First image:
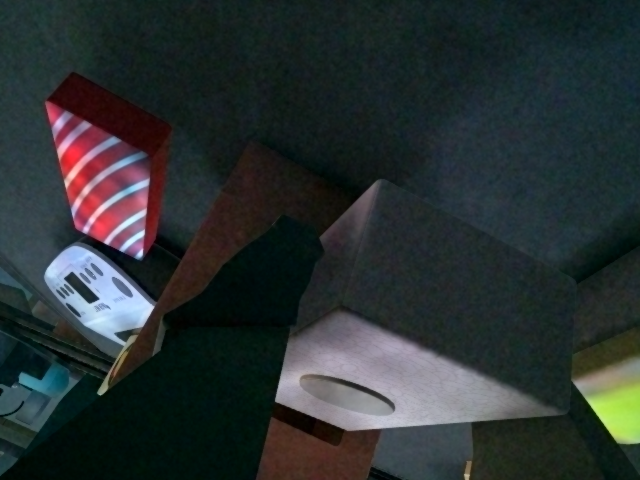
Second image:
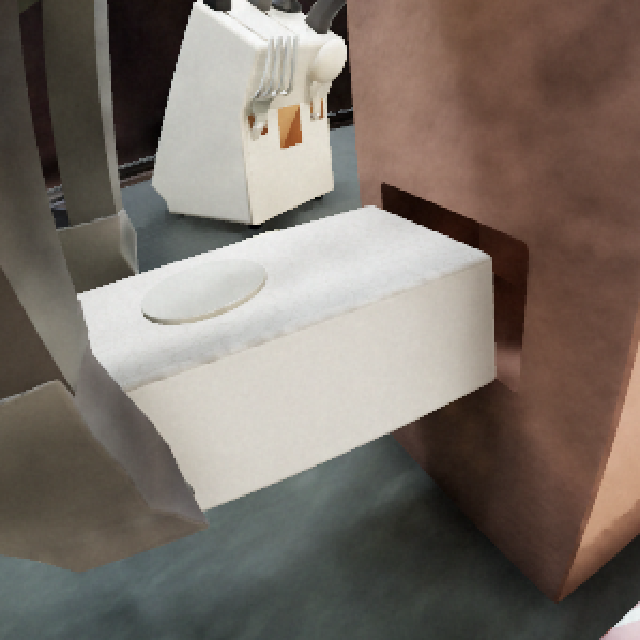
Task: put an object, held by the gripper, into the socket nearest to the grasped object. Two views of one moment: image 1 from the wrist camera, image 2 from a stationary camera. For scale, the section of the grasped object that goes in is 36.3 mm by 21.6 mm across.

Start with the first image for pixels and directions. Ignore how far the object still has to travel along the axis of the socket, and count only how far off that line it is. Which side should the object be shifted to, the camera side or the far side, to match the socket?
The camera side, 2.7 mm.
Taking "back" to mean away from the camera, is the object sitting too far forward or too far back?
too far back
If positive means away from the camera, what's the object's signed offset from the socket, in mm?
+2.7 mm
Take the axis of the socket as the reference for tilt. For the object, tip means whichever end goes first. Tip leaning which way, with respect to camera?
Toward the camera.
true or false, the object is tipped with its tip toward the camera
true
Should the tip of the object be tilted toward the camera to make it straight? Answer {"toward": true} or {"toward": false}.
{"toward": false}
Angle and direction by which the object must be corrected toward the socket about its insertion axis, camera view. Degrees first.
3.2° clockwise
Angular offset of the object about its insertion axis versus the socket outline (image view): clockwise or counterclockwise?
counterclockwise
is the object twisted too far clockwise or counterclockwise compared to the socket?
counterclockwise
